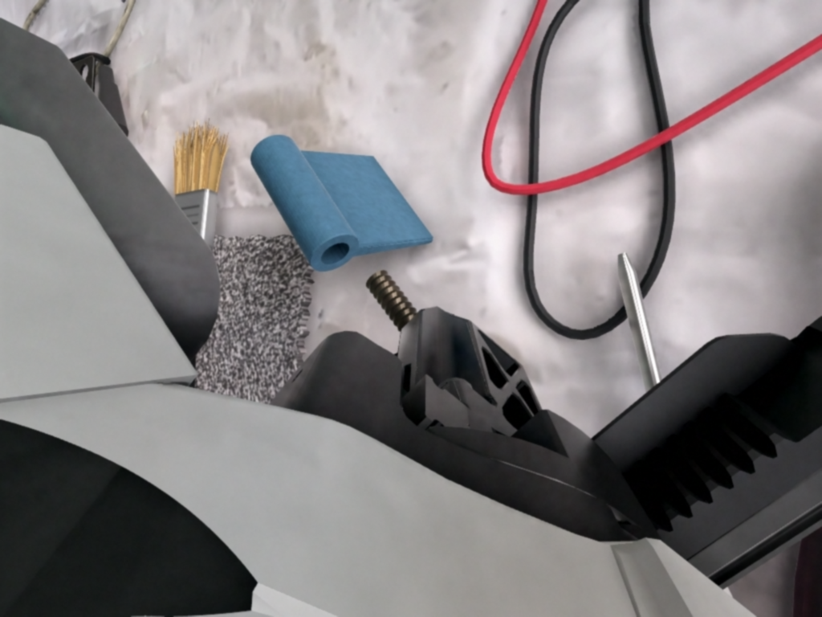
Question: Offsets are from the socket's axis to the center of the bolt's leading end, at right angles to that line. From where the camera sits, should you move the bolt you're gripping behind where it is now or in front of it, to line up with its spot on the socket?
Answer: In front

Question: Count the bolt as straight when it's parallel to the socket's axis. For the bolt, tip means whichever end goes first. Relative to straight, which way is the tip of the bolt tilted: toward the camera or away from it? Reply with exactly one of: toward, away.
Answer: away

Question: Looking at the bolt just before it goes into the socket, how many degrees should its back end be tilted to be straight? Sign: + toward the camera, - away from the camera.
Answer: -5°

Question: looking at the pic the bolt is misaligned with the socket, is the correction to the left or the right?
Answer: to the left

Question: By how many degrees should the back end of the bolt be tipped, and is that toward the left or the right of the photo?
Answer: 3°, toward the left.

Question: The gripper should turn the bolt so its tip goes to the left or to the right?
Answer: So the tip goes to the right.
